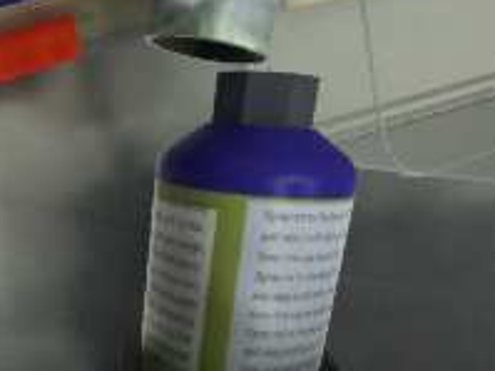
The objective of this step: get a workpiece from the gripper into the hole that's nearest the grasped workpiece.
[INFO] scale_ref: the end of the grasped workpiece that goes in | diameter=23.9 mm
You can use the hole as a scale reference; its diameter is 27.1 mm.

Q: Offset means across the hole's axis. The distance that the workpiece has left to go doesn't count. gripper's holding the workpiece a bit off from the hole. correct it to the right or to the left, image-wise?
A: to the left
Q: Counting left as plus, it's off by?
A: -17 mm
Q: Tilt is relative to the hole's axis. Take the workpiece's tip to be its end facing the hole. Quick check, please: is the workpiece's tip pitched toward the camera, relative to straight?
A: Yes
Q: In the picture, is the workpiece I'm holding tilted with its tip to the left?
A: Yes
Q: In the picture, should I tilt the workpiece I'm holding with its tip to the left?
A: No
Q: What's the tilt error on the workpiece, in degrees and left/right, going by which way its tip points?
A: 6° left
